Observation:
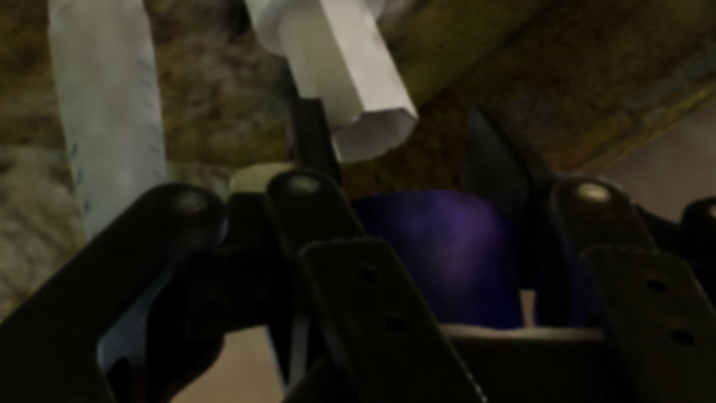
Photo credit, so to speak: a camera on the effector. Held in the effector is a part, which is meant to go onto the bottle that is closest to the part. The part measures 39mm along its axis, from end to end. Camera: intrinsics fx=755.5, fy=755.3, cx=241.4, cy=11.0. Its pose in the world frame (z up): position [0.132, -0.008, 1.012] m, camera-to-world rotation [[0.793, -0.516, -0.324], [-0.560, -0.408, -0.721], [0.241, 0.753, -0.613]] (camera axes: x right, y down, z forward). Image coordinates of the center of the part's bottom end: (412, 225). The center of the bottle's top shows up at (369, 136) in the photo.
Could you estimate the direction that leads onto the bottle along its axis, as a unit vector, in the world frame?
[0.00, 0.00, -1.00]
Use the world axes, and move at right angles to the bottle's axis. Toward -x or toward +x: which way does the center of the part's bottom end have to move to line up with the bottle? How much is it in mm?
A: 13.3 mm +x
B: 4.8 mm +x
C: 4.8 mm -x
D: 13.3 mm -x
C
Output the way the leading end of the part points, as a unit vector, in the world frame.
[0.25, -0.12, -0.96]
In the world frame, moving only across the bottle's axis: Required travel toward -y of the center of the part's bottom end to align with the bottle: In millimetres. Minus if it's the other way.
11.5
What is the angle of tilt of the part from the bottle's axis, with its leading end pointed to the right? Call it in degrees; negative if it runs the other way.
15.7
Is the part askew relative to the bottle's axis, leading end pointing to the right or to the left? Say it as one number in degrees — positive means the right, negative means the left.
15.7
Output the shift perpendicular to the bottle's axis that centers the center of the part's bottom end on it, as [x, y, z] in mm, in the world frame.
[-4.8, -11.5, 0.0]
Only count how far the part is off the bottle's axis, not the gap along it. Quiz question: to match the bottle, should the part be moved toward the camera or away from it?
Away from it
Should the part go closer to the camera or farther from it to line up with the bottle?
Farther
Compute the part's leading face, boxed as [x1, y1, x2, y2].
[321, 188, 506, 256]
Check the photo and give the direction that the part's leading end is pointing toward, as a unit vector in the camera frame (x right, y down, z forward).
[0.03, -0.80, 0.60]
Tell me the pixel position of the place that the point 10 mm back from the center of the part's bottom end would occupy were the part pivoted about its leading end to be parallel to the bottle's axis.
(432, 275)
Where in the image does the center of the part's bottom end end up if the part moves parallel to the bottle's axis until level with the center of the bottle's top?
(365, 110)
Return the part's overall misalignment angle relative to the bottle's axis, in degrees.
15.9
